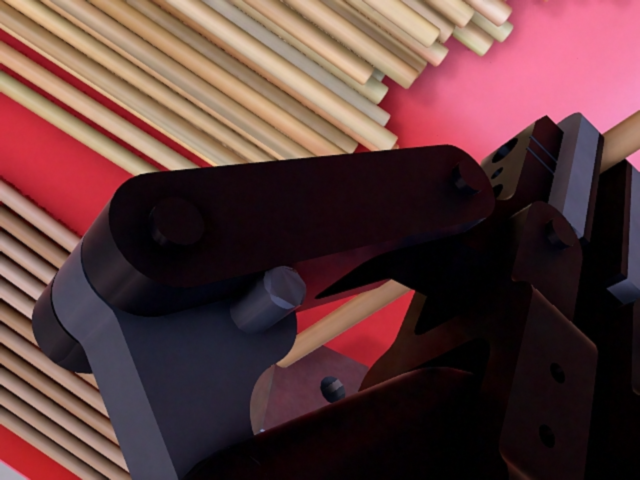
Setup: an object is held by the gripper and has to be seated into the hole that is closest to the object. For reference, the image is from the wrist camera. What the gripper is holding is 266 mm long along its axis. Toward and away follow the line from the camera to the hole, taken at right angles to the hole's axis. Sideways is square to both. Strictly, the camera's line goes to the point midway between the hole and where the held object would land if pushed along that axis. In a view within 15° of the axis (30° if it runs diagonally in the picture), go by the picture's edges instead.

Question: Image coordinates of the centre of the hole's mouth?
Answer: [333, 390]
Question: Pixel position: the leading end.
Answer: [281, 358]
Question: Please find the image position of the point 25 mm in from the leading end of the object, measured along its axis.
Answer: [325, 329]
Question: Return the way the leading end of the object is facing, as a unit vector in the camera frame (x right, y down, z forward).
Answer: [-0.57, 0.46, 0.68]
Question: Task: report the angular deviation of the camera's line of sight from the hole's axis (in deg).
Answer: 41
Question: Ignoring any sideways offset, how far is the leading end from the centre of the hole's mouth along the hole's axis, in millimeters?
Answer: 3 mm
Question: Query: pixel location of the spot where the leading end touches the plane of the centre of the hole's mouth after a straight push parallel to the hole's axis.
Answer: [277, 361]
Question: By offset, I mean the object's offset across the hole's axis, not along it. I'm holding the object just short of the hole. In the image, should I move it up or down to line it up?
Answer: down
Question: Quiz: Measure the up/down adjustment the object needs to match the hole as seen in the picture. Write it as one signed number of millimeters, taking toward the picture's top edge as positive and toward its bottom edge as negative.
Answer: -19 mm
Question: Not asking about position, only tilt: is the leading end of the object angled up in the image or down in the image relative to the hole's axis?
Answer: Up
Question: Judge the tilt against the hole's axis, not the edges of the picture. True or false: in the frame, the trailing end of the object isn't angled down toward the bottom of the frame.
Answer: False
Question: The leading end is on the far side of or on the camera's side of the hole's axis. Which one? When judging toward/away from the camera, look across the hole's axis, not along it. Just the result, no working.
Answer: Camera's side
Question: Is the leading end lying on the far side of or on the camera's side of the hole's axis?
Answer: Camera's side
